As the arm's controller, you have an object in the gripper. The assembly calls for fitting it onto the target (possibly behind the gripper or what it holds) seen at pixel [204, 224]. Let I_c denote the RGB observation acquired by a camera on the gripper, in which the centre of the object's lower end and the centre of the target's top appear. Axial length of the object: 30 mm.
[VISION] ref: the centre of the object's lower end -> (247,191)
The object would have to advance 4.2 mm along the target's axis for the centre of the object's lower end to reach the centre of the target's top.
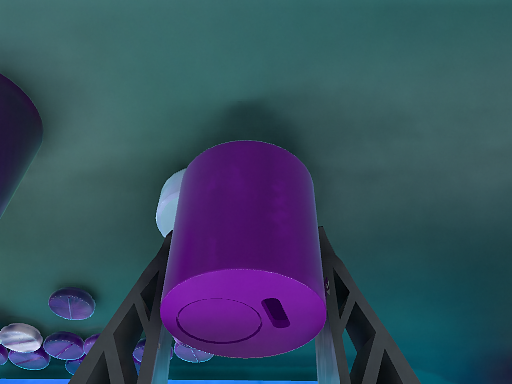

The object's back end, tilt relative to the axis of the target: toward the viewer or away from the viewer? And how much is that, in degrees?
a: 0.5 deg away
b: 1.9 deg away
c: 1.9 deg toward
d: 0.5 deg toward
b

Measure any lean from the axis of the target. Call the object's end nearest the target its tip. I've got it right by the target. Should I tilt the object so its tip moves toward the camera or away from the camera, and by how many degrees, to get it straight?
Tip away from the camera, 1.9°

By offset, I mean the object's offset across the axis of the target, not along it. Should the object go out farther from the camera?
Yes

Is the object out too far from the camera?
No
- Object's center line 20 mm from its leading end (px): (244,269)
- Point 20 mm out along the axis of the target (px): (195,295)
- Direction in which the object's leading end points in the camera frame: [0.01, -0.70, 0.71]
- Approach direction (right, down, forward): [0.02, -0.68, 0.74]
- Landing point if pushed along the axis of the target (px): (248,177)
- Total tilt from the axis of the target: 2.0 deg
